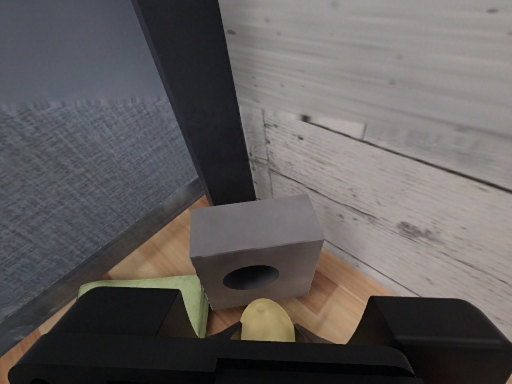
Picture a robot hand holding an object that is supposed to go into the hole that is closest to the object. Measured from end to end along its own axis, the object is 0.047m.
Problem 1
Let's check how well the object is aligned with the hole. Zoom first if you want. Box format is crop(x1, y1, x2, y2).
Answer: crop(180, 230, 300, 350)
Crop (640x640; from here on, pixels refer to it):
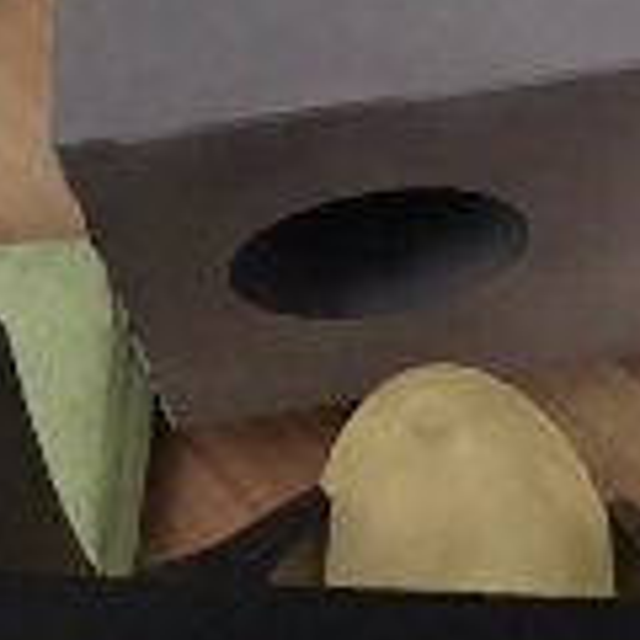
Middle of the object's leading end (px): (420, 369)
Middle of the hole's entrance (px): (380, 258)
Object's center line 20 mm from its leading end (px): (461, 564)
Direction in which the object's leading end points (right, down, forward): [-0.21, -0.80, 0.55]
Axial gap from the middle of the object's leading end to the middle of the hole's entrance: 12 mm
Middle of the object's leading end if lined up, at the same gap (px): (394, 356)
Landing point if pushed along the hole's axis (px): (405, 273)
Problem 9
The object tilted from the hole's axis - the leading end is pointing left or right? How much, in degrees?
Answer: Left, 3°
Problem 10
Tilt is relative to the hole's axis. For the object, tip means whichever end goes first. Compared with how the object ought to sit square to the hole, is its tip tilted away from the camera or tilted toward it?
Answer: Toward it
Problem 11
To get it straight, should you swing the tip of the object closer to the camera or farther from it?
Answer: farther
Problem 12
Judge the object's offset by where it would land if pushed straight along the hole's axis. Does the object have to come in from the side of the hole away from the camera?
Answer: Yes
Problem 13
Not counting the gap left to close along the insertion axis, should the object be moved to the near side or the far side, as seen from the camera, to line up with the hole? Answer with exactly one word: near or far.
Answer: near
